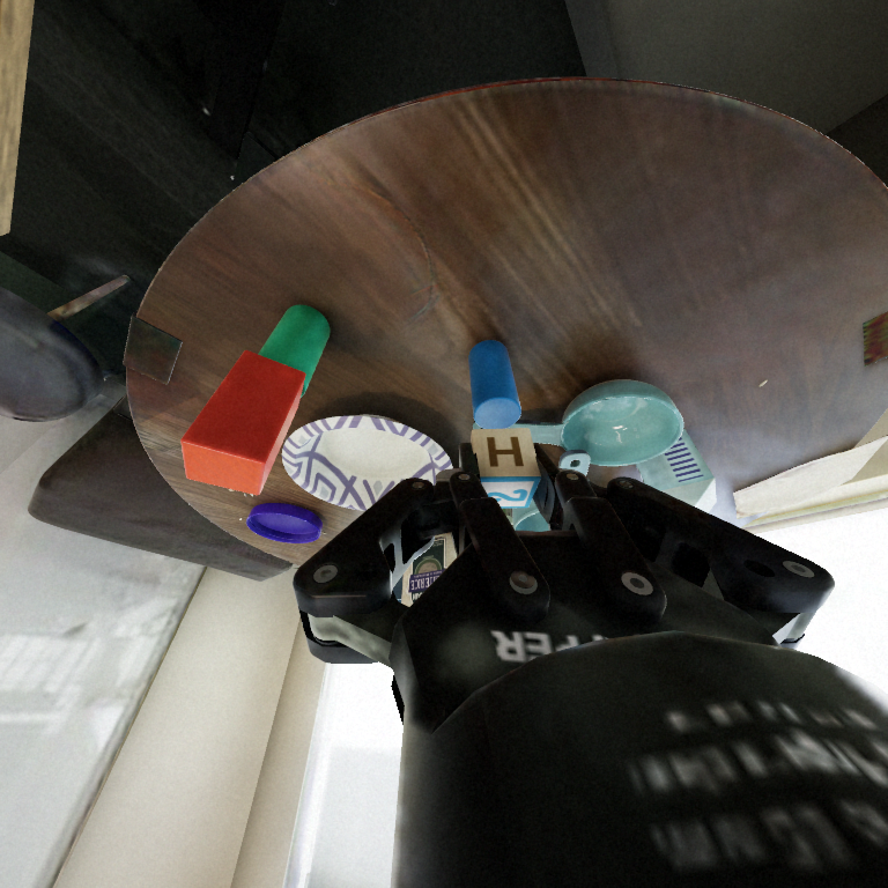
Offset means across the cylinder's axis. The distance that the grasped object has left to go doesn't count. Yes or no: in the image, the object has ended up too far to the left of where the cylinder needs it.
Yes

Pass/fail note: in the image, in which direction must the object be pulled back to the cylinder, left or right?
Right

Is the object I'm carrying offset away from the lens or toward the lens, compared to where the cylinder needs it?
It's offset toward the lens.

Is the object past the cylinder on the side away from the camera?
No
